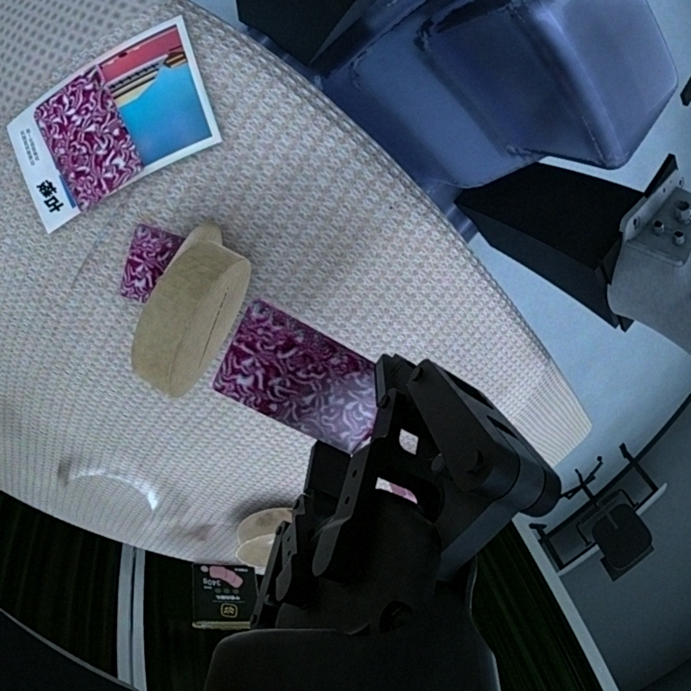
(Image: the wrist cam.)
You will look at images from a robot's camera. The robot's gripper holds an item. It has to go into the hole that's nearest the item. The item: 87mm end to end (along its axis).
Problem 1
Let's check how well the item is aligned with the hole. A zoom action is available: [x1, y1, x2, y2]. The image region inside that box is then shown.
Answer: [80, 170, 440, 530]
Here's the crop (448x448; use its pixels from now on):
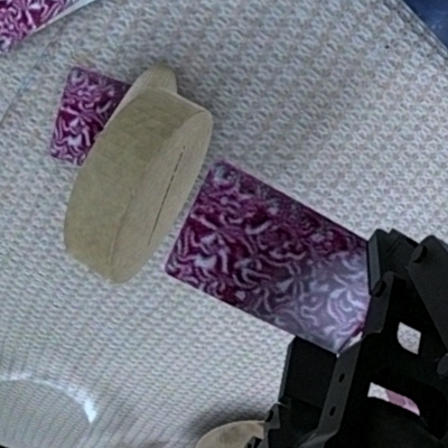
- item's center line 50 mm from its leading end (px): (298, 277)
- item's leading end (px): (186, 218)
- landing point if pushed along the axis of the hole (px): (143, 193)
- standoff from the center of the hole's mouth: 20.2 mm
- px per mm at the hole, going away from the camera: 0.5
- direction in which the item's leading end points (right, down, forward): [-0.85, -0.47, -0.22]

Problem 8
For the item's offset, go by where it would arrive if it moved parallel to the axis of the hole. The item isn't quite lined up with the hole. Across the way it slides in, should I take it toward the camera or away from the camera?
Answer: away

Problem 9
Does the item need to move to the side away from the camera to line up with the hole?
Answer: Yes

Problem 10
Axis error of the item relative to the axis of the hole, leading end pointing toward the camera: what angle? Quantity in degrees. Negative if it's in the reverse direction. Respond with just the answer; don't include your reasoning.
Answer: 6

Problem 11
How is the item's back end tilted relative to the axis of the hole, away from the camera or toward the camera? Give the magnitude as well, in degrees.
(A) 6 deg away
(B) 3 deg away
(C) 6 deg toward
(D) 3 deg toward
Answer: A
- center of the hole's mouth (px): (164, 199)
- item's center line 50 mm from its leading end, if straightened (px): (300, 279)
